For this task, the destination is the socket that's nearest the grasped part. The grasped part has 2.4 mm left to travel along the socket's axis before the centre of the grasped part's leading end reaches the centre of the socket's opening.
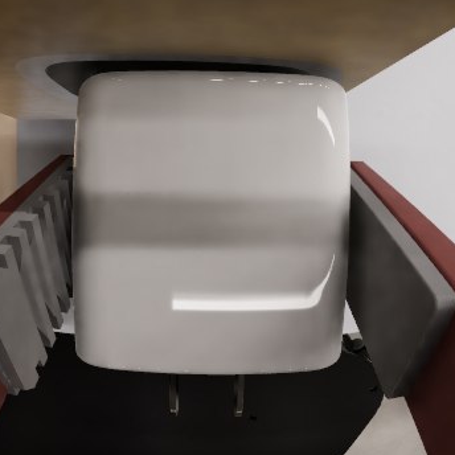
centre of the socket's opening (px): (178, 85)
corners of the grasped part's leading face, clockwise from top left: (70, 68), (356, 74), (311, 112), (110, 108)
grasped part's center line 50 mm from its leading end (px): (208, 351)
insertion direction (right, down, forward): [0.03, -1.00, 0.03]
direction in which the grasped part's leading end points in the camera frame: [0.02, -1.00, 0.07]
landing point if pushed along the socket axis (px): (213, 79)
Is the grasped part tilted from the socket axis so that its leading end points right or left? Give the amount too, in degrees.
left, 1°
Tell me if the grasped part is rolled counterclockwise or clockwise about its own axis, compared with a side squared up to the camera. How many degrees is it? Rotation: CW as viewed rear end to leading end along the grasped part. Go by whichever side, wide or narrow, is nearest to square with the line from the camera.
clockwise, 1°
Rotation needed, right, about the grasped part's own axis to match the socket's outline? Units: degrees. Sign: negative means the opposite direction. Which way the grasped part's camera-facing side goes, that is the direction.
2
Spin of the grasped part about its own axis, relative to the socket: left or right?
left
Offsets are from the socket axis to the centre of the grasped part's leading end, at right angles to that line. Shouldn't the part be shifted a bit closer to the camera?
No
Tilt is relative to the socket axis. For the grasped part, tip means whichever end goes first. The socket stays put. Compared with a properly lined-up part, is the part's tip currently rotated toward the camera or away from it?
The tip is rotated 3° away from the camera.
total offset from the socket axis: 8.8 mm
